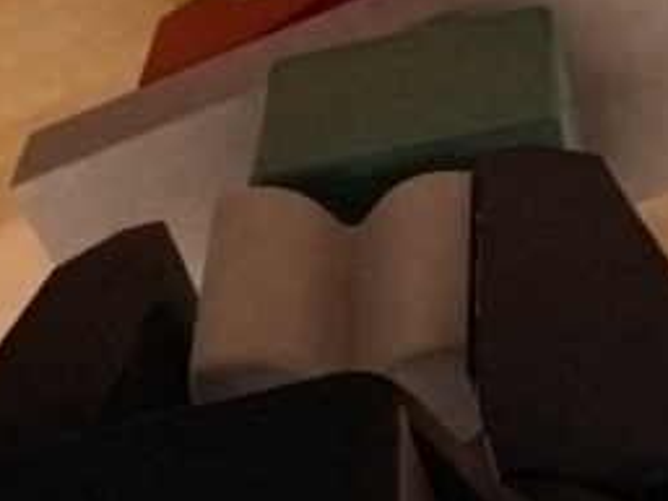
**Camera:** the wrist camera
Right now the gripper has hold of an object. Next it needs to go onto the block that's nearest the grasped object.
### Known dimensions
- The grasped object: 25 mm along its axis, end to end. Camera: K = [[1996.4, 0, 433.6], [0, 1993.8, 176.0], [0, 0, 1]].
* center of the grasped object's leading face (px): (361, 287)
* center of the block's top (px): (432, 290)
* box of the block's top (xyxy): [243, 124, 611, 441]
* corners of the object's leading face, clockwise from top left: (208, 181), (489, 163), (503, 385), (242, 401)
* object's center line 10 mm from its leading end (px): (359, 356)
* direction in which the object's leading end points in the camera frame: [-0.01, -0.55, 0.84]
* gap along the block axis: 4.9 mm
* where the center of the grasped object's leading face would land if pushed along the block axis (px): (363, 260)
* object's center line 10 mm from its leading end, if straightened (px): (356, 346)

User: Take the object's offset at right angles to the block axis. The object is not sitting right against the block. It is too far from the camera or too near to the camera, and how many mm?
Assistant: Too near to the camera, by 2.9 mm.

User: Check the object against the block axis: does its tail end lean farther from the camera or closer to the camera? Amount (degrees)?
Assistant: farther, 5.4°

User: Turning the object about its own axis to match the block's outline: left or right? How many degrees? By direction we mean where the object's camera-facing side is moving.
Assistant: left, 8.3°

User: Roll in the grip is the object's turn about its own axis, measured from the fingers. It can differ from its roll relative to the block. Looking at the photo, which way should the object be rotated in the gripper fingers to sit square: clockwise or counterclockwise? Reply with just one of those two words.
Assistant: counterclockwise

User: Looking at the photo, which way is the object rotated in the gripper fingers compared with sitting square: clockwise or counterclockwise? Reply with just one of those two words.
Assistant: clockwise

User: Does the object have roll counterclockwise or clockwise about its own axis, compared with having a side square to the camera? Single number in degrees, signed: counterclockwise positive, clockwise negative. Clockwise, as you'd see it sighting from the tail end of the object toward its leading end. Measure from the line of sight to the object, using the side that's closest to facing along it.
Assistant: +6.3

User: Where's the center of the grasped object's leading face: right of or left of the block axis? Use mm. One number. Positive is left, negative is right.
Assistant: +6.5

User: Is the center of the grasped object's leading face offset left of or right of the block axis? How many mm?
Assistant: left, 6.5 mm
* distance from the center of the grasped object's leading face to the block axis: 7.1 mm
